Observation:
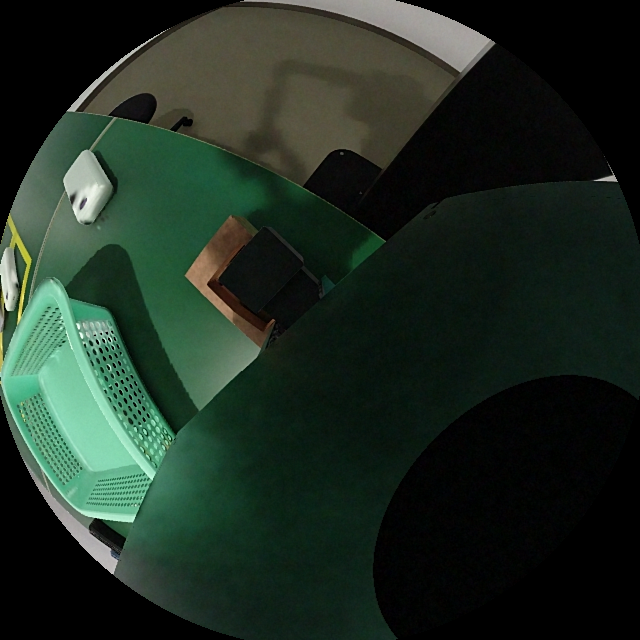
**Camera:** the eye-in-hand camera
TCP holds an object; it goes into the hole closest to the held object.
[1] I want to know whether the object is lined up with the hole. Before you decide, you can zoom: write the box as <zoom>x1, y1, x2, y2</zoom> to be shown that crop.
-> <zoom>140, 170, 390, 420</zoom>
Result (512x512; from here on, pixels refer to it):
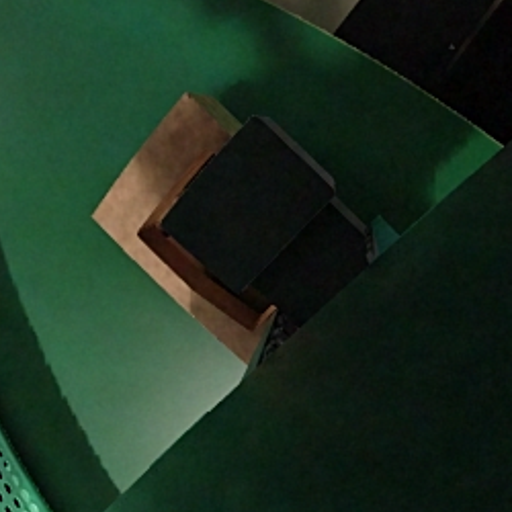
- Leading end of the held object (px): (284, 218)
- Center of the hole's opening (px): (224, 247)
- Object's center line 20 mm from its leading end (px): (279, 230)
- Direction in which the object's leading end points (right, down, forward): [-0.08, -0.39, 0.92]
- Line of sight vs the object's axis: 13 deg
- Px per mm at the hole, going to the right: 2.4
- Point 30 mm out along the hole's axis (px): (198, 270)
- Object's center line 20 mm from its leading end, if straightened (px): (273, 229)
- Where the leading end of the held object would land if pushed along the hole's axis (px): (287, 215)

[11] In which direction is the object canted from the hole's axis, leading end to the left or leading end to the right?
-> Left

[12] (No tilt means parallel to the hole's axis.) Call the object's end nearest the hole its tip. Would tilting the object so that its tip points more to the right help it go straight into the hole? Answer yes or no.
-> yes

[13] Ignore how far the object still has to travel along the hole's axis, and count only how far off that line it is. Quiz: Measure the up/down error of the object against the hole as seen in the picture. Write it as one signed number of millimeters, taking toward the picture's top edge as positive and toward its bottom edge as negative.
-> +11.9 mm

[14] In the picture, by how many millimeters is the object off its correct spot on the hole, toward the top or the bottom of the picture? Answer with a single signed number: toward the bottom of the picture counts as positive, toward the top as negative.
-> -11.9 mm
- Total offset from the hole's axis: 28.5 mm
